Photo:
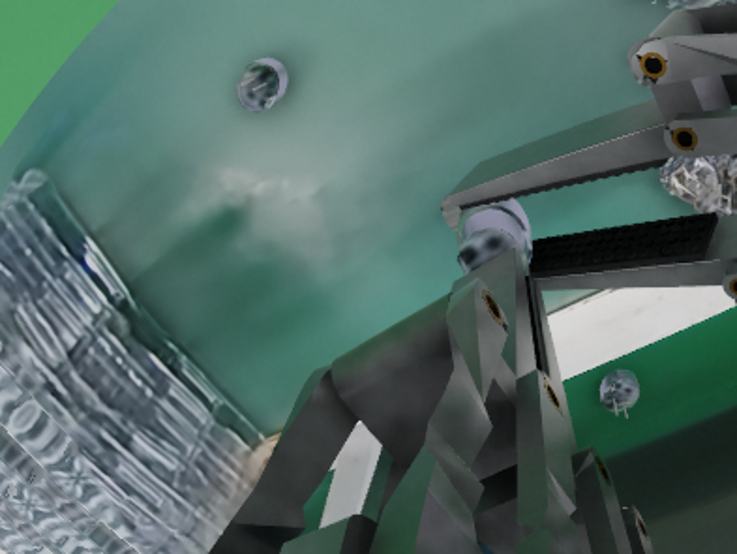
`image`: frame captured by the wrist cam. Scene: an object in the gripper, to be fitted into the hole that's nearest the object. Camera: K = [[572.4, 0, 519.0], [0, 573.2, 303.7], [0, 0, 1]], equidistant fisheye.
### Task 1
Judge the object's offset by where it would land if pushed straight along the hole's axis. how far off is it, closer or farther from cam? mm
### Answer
farther, 3.5 mm
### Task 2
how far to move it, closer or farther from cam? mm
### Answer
closer, 3.5 mm
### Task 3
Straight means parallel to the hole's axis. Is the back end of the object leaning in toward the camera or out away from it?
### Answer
toward
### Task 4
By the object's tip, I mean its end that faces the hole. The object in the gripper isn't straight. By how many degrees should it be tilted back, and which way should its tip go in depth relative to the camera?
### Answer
7°, tip toward the camera
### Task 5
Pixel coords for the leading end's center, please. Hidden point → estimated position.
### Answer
(494, 263)
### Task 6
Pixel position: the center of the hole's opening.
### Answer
(494, 243)
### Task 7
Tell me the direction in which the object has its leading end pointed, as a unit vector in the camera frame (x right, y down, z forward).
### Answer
[-0.03, -0.42, 0.91]
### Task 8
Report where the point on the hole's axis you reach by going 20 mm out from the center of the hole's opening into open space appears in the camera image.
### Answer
(493, 274)
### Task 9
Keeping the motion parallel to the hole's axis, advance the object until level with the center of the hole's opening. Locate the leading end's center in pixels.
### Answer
(495, 253)
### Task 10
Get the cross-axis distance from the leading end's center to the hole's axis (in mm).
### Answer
3.5 mm
